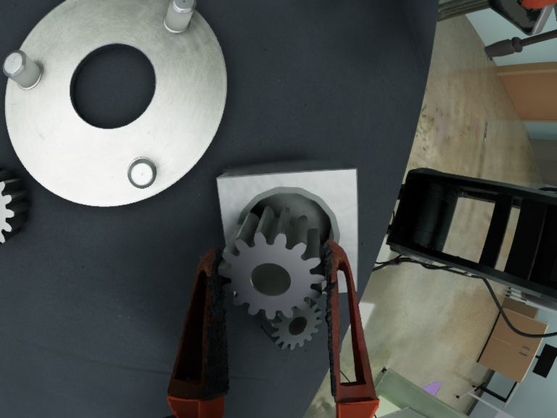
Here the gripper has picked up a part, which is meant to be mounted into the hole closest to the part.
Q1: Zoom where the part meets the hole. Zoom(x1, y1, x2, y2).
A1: zoom(140, 130, 350, 340)
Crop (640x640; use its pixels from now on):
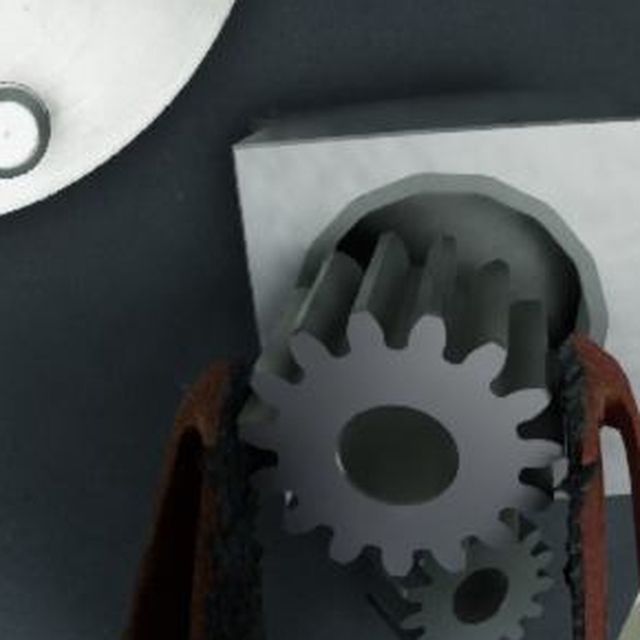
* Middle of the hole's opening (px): (448,329)
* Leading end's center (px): (417,361)
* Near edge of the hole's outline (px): (472,192)
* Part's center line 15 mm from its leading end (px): (405,414)
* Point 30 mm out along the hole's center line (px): (436,416)
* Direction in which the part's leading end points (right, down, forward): [0.10, -0.36, 0.93]
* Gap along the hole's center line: 4.2 mm
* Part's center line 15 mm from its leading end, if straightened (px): (408,403)
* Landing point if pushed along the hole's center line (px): (419,350)
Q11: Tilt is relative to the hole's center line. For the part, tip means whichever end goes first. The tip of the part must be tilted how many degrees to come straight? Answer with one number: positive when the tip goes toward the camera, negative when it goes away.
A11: -7°
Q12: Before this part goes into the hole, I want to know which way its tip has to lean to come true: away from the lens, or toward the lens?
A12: Away from the lens
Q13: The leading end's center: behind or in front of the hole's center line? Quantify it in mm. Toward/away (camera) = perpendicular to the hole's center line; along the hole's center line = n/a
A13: 4.3 mm behind
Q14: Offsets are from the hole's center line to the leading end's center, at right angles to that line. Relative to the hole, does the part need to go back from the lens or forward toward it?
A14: Forward toward the lens, 4.3 mm.
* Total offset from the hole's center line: 5.8 mm
